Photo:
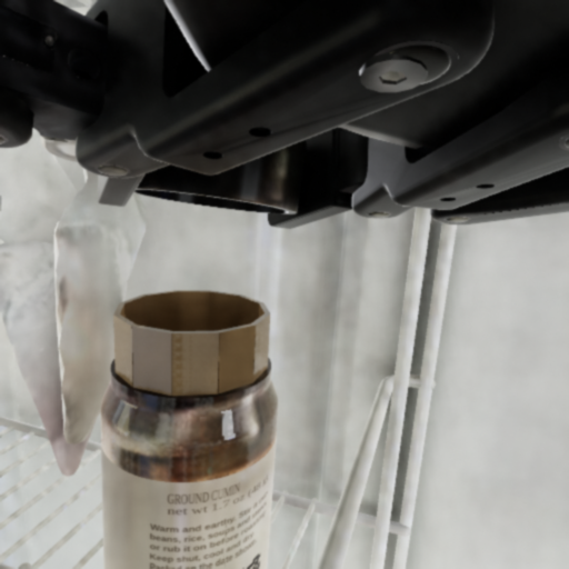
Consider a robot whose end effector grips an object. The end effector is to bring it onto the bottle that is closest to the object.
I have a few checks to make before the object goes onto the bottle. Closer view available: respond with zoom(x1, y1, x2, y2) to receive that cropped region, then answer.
zoom(0, 10, 350, 360)
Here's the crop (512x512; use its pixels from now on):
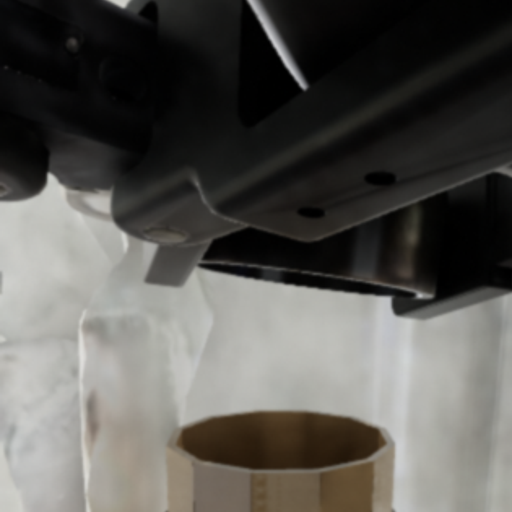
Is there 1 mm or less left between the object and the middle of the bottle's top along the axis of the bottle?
no
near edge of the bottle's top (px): x=281, y=474
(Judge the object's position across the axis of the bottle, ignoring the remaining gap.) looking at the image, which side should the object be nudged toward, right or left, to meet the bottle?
left
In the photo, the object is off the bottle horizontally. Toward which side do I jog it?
The left side
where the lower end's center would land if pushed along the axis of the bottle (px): x=307, y=422
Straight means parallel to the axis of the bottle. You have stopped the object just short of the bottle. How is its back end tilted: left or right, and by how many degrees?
Right, 5.1°
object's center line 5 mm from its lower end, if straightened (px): x=311, y=253
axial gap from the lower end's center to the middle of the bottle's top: 26.1 mm
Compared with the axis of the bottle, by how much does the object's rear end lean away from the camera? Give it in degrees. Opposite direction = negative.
+7.5
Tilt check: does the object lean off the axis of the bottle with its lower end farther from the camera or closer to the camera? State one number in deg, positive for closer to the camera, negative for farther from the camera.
+7.5
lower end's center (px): x=311, y=281
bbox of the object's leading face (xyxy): [181, 260, 434, 298]
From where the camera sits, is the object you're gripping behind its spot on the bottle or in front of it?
Behind
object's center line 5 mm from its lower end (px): x=314, y=253
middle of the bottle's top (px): x=284, y=435
